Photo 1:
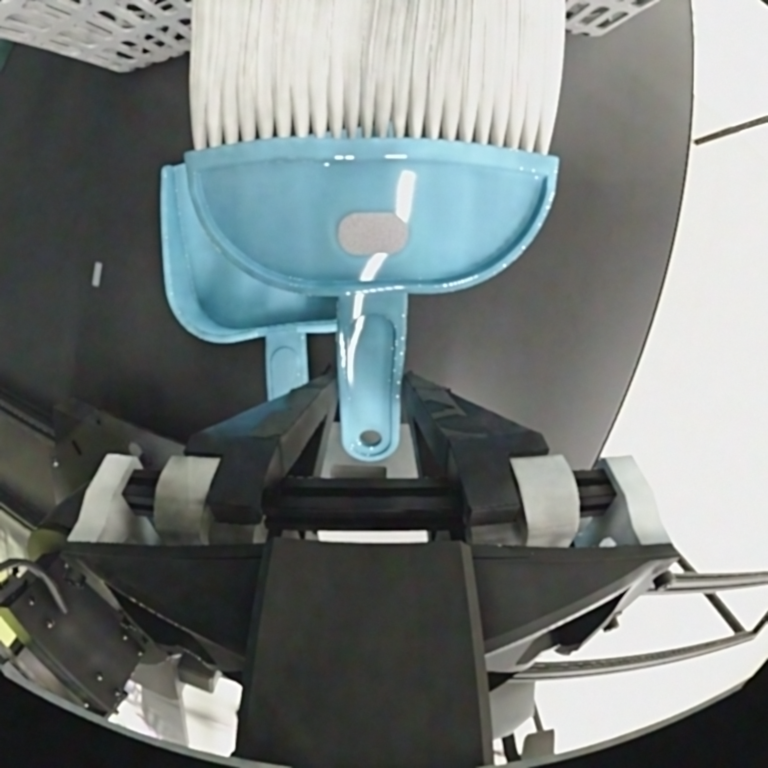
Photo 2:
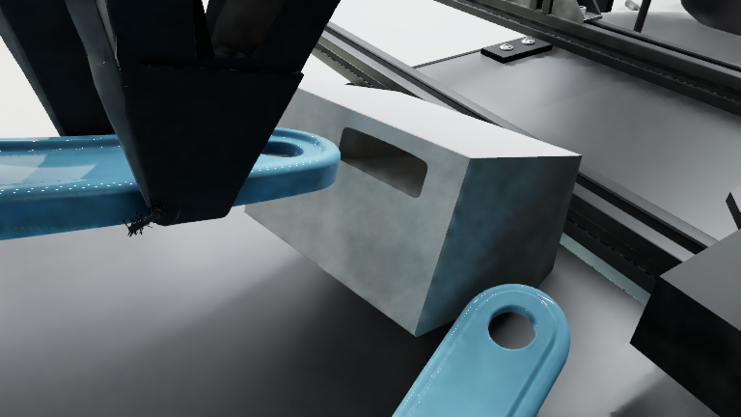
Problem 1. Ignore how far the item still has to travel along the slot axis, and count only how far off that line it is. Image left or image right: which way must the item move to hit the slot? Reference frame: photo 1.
Image left
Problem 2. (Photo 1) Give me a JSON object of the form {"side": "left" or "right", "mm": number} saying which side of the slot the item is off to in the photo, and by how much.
{"side": "right", "mm": 5.5}
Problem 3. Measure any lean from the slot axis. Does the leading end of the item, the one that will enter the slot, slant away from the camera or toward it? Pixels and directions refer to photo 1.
toward
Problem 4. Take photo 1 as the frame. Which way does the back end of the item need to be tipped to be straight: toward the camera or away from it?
The back end needs to be tipped toward the camera.
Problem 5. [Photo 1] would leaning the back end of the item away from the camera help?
no
